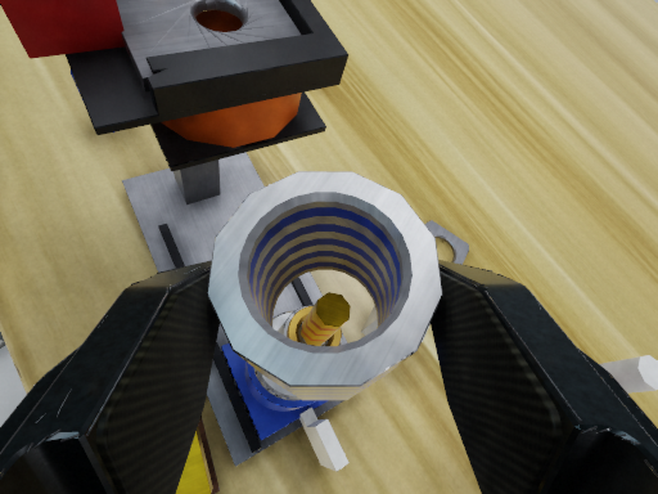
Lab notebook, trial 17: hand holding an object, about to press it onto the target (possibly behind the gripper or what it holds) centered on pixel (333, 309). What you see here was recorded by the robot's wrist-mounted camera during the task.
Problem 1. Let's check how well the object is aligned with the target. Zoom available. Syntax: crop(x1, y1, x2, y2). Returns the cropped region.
crop(180, 230, 420, 470)
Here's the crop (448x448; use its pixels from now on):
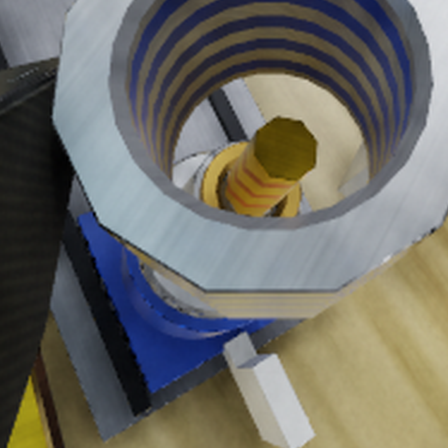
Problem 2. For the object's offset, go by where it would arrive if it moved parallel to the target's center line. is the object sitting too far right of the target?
no
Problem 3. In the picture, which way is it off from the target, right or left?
left
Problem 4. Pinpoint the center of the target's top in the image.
(286, 148)
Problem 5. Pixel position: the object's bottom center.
(270, 167)
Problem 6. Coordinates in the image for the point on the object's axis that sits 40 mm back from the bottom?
(271, 78)
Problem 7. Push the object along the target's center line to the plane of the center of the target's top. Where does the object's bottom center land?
(262, 177)
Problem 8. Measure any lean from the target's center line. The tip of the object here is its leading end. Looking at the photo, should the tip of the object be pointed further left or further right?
It should be pointed further left.
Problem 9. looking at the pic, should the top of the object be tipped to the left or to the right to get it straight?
right
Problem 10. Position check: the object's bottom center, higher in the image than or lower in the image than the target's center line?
Lower
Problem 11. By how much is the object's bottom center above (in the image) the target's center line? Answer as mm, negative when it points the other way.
-5
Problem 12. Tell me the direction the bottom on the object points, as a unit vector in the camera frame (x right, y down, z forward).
[-0.01, 0.42, 0.91]
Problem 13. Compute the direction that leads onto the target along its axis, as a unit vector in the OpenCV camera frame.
[-0.23, 0.43, 0.88]
